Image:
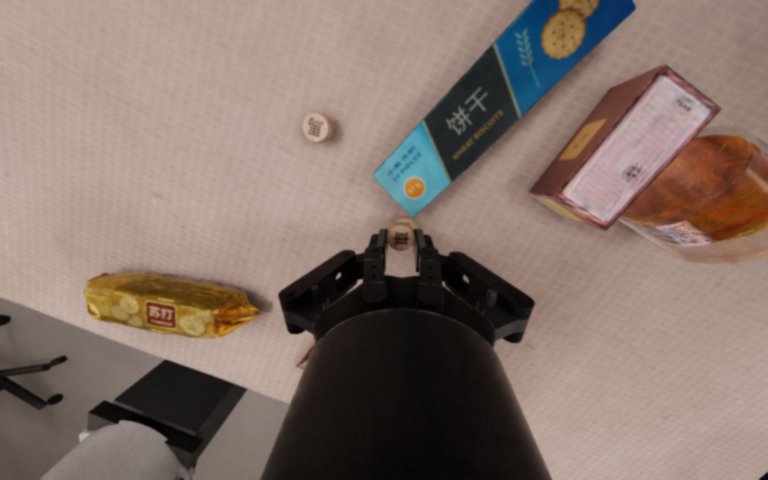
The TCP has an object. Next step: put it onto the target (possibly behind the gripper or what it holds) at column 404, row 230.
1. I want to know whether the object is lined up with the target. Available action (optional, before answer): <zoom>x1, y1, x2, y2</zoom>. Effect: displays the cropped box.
<zoom>350, 190, 450, 290</zoom>
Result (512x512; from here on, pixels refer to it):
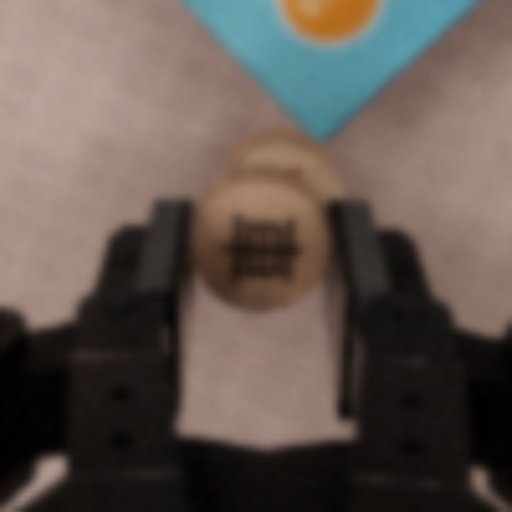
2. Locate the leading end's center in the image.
(259, 228)
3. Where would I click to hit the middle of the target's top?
(279, 207)
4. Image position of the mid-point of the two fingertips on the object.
(259, 266)
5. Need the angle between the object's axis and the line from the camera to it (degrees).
21
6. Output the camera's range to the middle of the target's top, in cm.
22.5 cm
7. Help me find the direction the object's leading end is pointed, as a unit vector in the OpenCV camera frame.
[0.06, -0.37, 0.93]
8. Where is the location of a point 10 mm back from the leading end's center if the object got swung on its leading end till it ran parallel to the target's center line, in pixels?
(259, 243)
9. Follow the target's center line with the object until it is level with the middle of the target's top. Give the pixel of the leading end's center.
(260, 205)
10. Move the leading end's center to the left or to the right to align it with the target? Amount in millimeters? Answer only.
3.8 mm right
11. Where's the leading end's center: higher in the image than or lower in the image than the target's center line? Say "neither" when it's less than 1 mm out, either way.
neither
